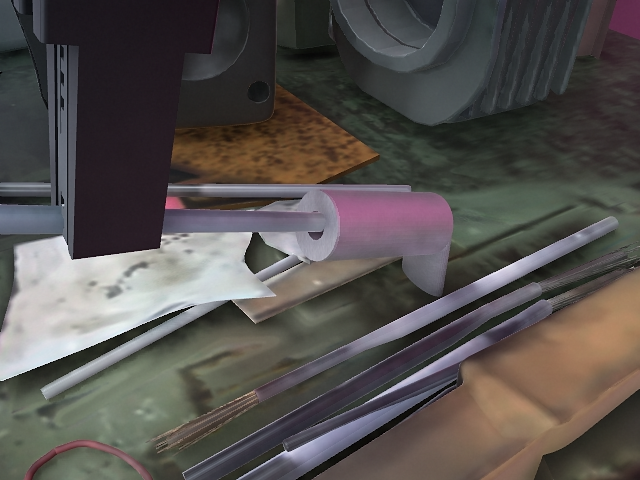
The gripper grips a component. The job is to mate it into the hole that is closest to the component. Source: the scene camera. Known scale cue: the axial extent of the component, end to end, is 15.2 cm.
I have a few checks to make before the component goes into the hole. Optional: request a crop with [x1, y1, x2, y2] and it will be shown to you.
[230, 160, 380, 310]
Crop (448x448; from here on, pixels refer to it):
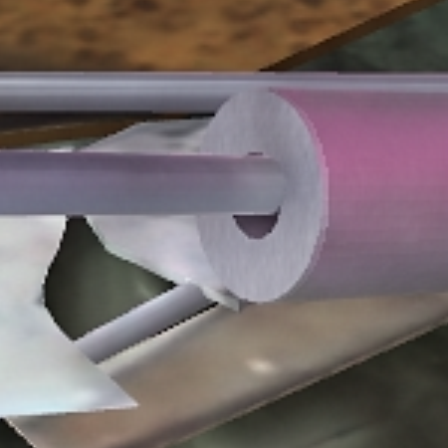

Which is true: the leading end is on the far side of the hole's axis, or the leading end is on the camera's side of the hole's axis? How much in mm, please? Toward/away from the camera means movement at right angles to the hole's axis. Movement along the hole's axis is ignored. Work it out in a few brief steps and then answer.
Leading end at (267, 185), hole at (254, 195)
Gap along the axis ≈ 0.8 mm
Pushed straight in, it lands at (275, 185)
Its miss has a component of 20.8 px towards the camera
Scale that way ≈ 7.35 px/mm
Offset = 20.8 / 7.35 = 2.8 mm
Answer: 2.8 mm to the camera's side

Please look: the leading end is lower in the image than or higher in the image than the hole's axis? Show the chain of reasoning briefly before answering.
Leading end at (267, 185), hole at (254, 195)
Gap along the axis ≈ 0.8 mm
Pushed straight in, it lands at (275, 185)
Its miss has a component of 10.4 px up in the image
Scale that way ≈ 12.13 px/mm
Offset = 10.4 / 12.13 = 0.9 mm
Answer: Higher
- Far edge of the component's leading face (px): (249, 185)
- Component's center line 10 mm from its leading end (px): (166, 185)
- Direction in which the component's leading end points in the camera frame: [0.79, -0.02, 0.61]
